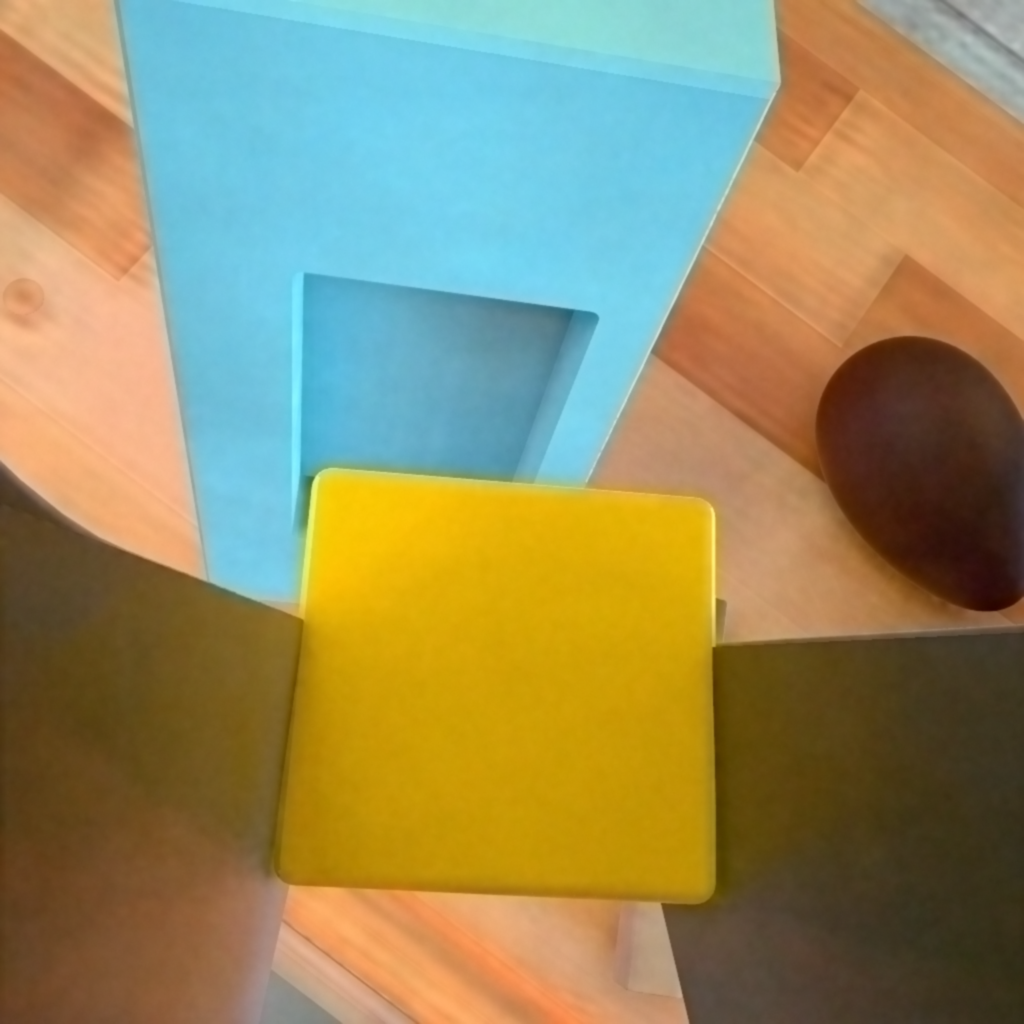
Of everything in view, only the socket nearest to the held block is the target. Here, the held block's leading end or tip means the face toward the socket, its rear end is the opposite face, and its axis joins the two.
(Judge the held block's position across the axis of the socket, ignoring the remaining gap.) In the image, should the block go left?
Yes

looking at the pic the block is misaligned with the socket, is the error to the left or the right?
to the right

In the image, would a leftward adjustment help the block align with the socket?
Yes

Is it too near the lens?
Yes

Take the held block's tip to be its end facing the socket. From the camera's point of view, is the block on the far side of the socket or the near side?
The near side

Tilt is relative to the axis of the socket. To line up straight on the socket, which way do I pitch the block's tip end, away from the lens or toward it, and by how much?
Away from the lens, 10°

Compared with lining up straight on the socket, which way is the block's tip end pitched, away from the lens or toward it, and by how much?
Toward the lens, 10°

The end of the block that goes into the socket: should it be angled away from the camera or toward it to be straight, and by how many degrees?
Away from the camera, 10°
